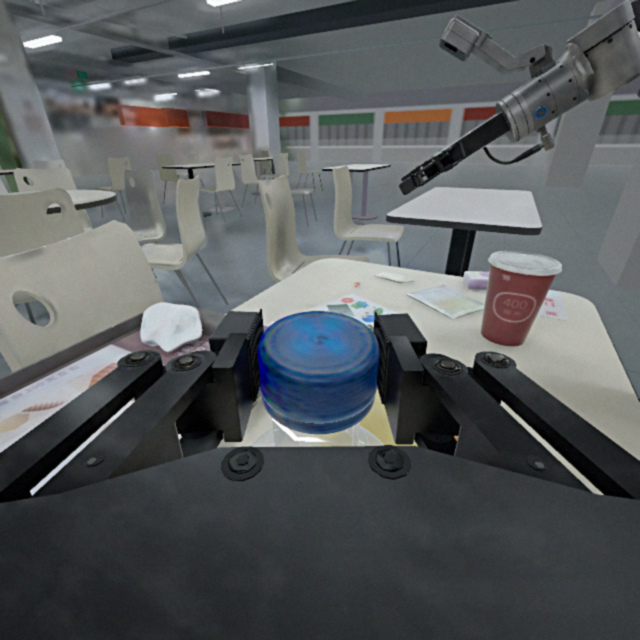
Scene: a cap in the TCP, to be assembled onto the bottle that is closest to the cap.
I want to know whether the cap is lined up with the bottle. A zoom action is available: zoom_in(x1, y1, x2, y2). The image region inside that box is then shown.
zoom_in(240, 290, 410, 460)
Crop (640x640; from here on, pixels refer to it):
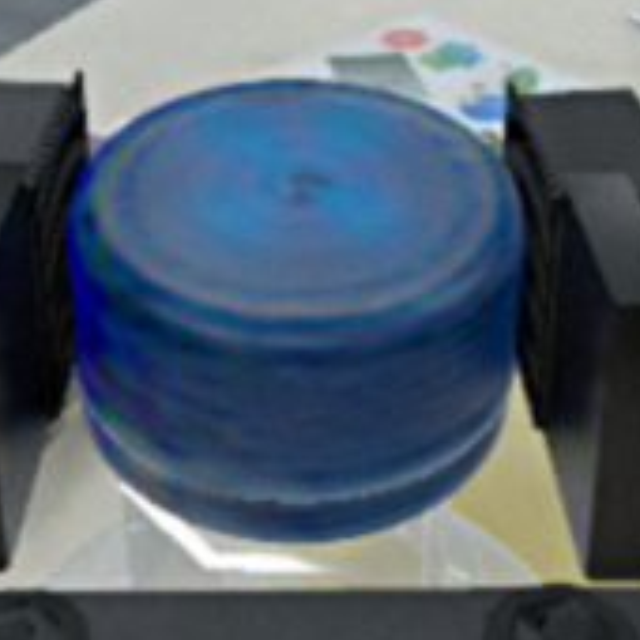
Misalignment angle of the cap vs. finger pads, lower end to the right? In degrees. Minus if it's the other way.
0
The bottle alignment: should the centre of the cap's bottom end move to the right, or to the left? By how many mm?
0 mm
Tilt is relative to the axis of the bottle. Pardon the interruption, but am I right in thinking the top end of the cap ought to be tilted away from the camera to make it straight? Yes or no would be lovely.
Yes
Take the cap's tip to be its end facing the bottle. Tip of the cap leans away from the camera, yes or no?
Yes
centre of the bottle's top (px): x=290, y=446
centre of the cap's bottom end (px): x=294, y=374
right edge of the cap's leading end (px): x=505, y=374
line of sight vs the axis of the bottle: 47°
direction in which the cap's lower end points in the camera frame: [-0.02, 0.85, 0.53]
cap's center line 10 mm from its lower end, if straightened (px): x=293, y=262
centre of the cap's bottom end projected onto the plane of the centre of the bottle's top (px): x=294, y=450
